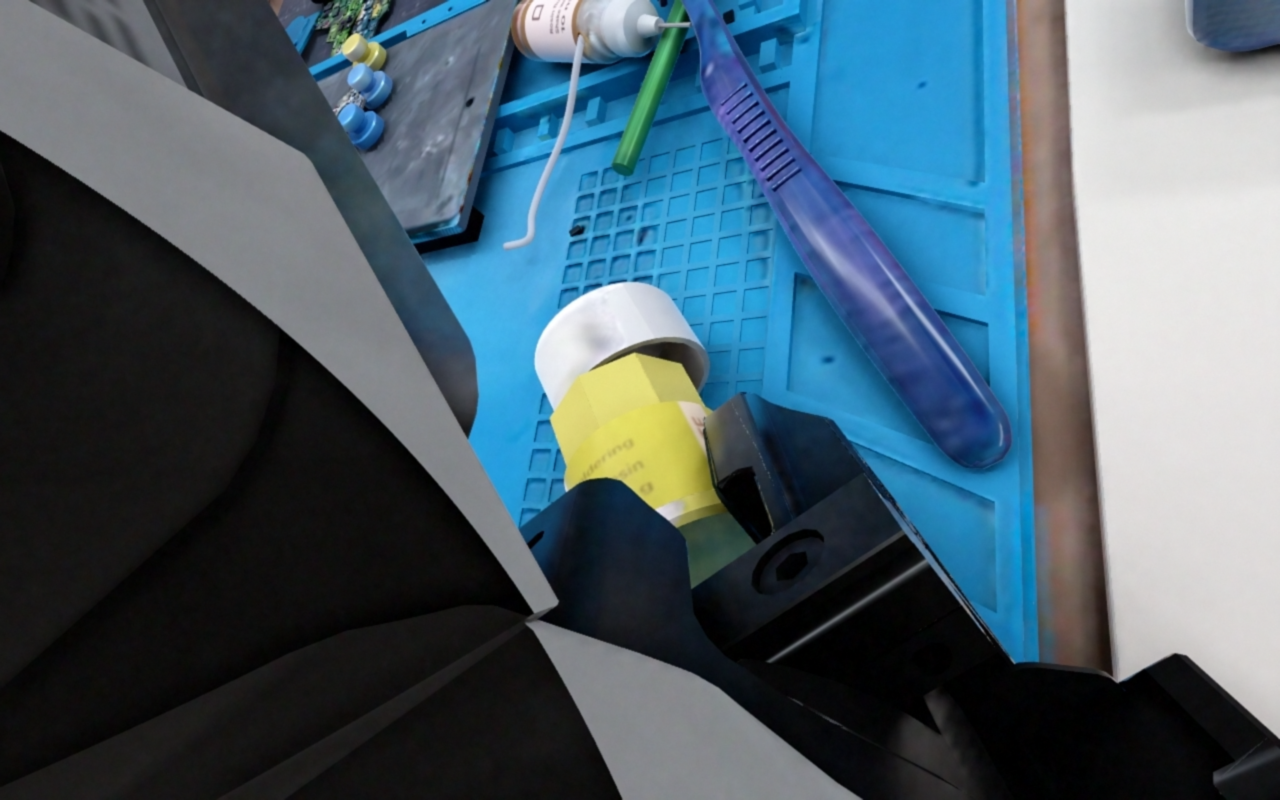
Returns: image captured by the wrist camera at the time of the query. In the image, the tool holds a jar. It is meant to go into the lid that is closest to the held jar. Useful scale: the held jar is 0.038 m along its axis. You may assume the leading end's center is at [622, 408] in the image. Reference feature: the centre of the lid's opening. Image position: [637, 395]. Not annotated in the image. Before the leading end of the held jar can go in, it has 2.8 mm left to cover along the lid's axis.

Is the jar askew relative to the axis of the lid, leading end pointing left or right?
right

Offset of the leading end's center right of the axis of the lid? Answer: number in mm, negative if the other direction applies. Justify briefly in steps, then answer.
Leading end at [622, 408], lid at [637, 395]
Gap along the axis ≈ 2.8 mm
Pushed straight in, it lands at [616, 398]
Its miss has a component of 19.1 px left
Scale that way ≈ 4.76 px/mm
Offset = 19.1 / 4.76 = 4.0 mm
So: -4.0

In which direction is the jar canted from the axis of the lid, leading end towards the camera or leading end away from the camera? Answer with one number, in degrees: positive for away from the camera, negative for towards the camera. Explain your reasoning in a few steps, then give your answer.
If it were straight, the jar would be seen about 58° from end-on
It's seen about 52° from end-on
Its back end leans 58 - 52 = 6° towards the camera, so its leading end points away from the camera
So: 6

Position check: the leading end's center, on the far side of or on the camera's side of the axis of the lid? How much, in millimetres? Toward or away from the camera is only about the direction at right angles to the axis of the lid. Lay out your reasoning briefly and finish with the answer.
Leading end at [622, 408], lid at [637, 395]
Gap along the axis ≈ 2.8 mm
Pushed straight in, it lands at [616, 398]
Its miss has a component of 7.8 px towards the camera
Scale that way ≈ 2.58 px/mm
Offset = 7.8 / 2.58 = 3.0 mm
So: 3.0 mm to the camera's side

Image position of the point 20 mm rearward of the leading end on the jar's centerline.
[656, 484]

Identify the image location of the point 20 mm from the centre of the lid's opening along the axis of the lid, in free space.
[678, 471]

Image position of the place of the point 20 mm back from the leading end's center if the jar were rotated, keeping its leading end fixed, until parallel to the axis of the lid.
[663, 486]
